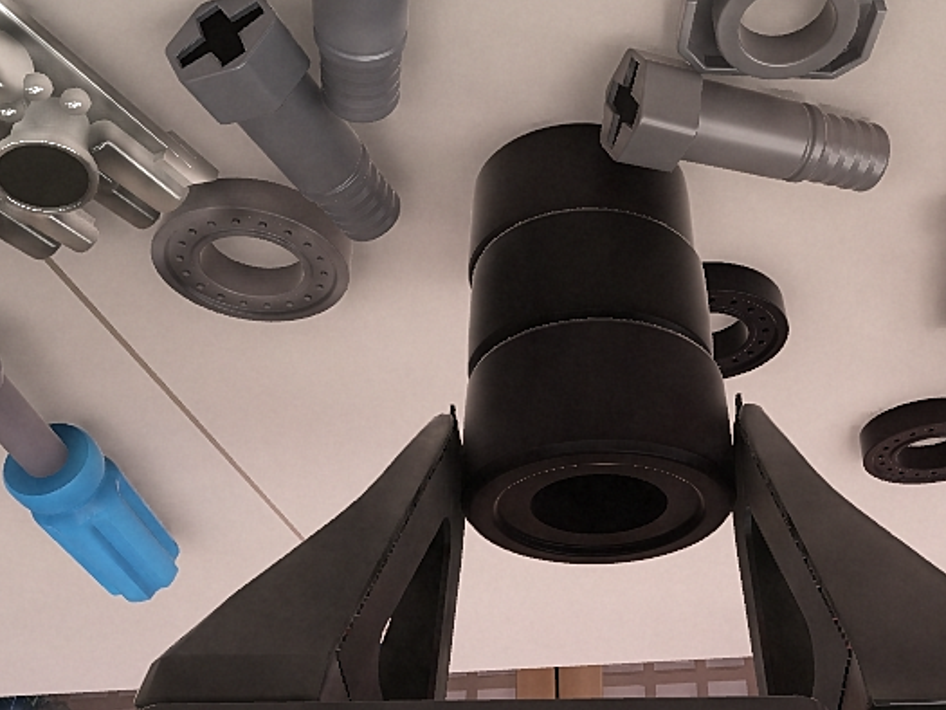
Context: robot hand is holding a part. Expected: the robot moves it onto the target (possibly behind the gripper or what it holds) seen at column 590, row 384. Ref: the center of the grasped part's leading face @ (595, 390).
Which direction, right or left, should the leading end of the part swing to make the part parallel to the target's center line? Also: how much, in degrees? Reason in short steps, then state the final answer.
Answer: Leading end at (595, 390)
20 mm back along its center line: (598, 495)
If it were straight, that would be at (598, 497)
The difference has a component of 0.1 px right
At about 6.11 px/mm, that's 0.1 / 6.11 = 0.0 mm
Its back end leans asin(0.0 / 20) = 0° that way
Answer: 0 deg
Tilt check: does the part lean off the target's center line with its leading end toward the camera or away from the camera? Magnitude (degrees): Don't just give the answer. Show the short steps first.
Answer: Leading end at (595, 390)
20 mm back along its center line: (598, 495)
If it were straight, that would be at (598, 497)
The difference has a component of 1.6 px toward the camera
At about 2.53 px/mm, that's 1.6 / 2.53 = 0.6 mm
Its back end leans asin(0.6 / 20) = 2° that way, so its leading end points away from the camera
Answer: 2 deg away
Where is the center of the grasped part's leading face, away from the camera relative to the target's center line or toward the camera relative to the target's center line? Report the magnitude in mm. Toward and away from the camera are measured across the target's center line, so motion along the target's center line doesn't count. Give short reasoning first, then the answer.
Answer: Leading end at (595, 390), target at (590, 384)
Gap along the axis ≈ 3.4 mm
Pushed straight on, it lands at (594, 373)
Its miss has a component of 10.5 px toward the camera
Scale that way ≈ 2.84 px/mm
Offset = 10.5 / 2.84 = 3.7 mm
Answer: 3.7 mm toward
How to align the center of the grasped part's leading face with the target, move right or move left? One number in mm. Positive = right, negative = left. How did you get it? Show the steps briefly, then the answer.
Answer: Leading end at (595, 390), target at (590, 384)
Gap along the axis ≈ 3.4 mm
Pushed straight on, it lands at (594, 373)
Its miss has a component of 4.4 px right
Scale that way ≈ 5.57 px/mm
Offset = 4.4 / 5.57 = 0.8 mm
Answer: -0.8
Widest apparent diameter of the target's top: 241 px
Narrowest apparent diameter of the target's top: 122 px
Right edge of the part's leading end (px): (722, 386)
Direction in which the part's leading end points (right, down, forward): [-0.02, -0.78, 0.62]
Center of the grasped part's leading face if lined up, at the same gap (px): (591, 400)
